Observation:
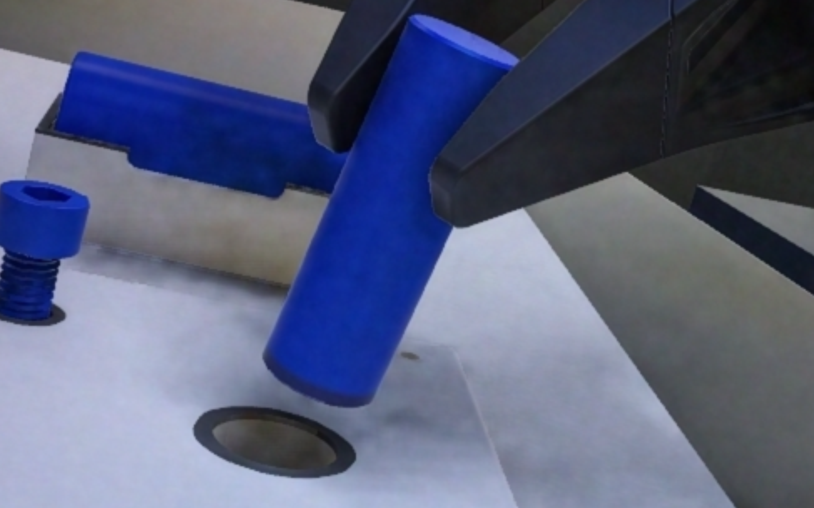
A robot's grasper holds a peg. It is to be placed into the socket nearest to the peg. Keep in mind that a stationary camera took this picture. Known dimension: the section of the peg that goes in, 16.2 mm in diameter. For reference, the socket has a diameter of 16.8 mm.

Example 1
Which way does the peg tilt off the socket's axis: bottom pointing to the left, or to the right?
Left

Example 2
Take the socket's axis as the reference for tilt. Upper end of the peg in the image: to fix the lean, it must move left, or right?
left

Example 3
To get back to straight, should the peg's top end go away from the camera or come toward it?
Away

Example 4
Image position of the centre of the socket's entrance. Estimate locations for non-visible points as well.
[276, 440]

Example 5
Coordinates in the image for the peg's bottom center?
[317, 377]

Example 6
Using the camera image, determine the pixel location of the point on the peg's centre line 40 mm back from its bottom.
[438, 110]

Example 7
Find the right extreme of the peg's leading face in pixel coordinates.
[373, 399]

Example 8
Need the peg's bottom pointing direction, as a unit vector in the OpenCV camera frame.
[-0.42, 0.88, 0.22]

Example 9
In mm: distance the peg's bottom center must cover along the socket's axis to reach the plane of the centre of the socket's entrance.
10.2 mm

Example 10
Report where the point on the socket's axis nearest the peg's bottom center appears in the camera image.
[293, 371]
